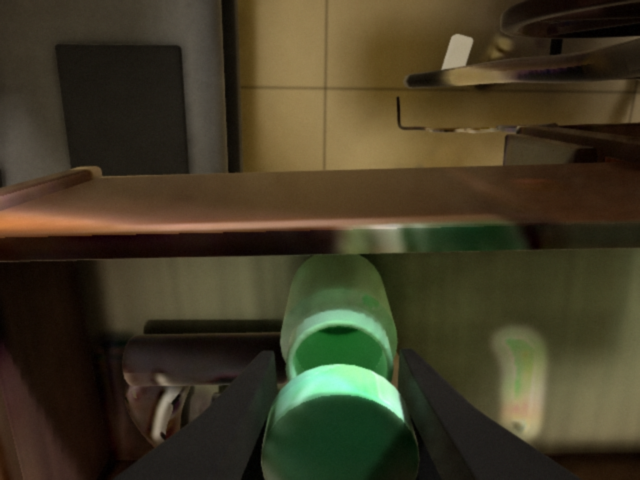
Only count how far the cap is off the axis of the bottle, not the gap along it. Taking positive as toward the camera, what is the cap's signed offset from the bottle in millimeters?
-5.1 mm

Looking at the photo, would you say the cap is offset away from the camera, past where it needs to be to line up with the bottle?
Yes
